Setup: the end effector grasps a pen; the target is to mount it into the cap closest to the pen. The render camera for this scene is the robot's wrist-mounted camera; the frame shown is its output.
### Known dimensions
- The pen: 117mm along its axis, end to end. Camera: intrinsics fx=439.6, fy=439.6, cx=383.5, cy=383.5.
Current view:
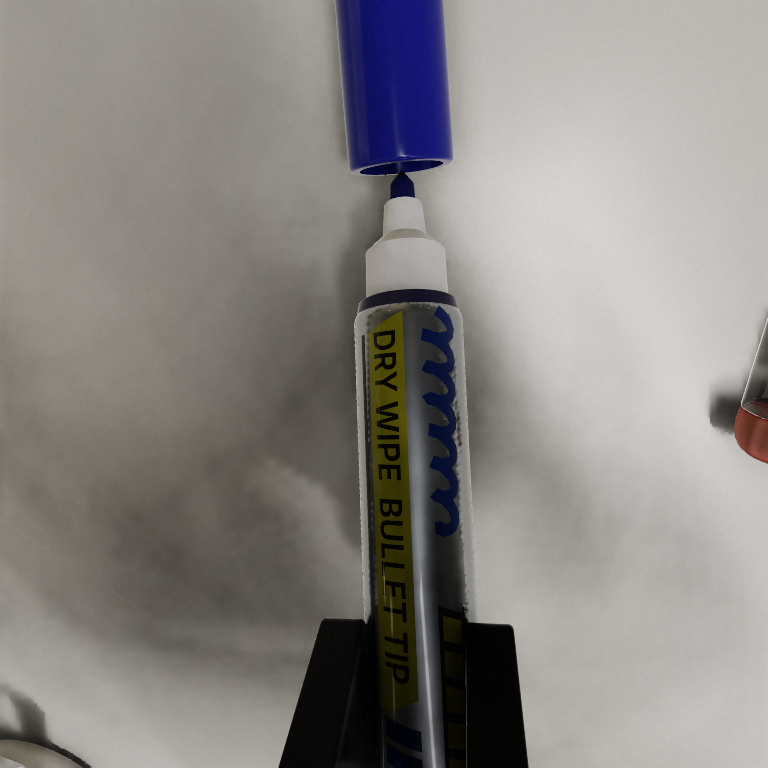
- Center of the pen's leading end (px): (401, 169)
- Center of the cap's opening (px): (401, 168)
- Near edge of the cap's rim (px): (400, 161)
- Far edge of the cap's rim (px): (401, 173)
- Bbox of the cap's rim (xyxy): [360, 160, 442, 174]
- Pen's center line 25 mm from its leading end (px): (407, 302)
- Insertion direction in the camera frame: [-0.10, -0.94, -0.32]

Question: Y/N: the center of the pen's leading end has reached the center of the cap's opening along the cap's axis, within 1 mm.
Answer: Yes
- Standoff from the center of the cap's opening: 0.2 mm
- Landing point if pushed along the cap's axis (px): (401, 168)

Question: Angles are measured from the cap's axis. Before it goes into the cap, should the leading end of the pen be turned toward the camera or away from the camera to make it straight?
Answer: toward

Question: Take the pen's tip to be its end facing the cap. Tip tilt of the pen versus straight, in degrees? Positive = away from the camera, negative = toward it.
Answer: +23°
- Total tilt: 23 degrees
